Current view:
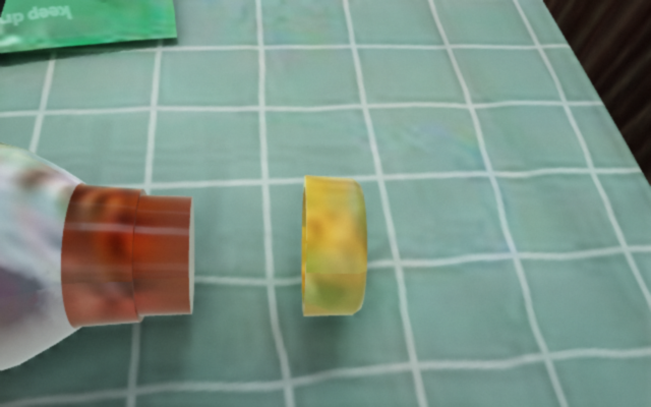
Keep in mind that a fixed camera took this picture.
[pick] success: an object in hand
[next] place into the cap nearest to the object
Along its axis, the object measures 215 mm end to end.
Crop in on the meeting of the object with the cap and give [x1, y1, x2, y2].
[0, 20, 380, 400]
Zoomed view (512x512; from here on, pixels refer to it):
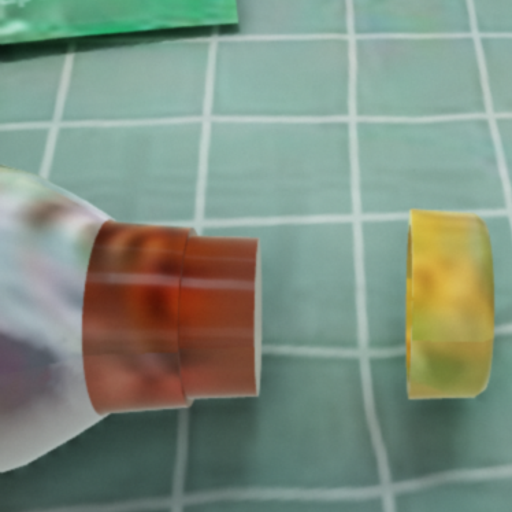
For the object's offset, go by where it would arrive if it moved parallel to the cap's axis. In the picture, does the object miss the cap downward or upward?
It misses downward in the picture.
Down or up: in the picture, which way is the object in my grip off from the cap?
down
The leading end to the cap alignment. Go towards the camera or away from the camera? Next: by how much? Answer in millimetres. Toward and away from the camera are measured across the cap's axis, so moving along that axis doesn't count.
Hard to tell from this view: somewhere between 18 mm towards and 9 mm away. I'd look again from closer, or from another side.
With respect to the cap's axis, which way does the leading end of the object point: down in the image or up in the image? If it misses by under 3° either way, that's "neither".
neither
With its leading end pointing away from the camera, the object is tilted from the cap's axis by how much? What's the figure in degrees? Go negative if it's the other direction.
9
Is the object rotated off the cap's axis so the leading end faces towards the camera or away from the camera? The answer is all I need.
Away
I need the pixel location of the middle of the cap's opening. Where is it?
[409, 302]
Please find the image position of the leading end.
[260, 315]
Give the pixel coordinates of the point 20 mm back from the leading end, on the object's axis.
[162, 317]
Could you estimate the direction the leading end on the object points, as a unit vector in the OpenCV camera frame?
[0.97, 0.01, 0.25]
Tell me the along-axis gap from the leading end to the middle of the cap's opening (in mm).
33
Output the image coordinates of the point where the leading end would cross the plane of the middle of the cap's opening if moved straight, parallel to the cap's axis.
[409, 316]
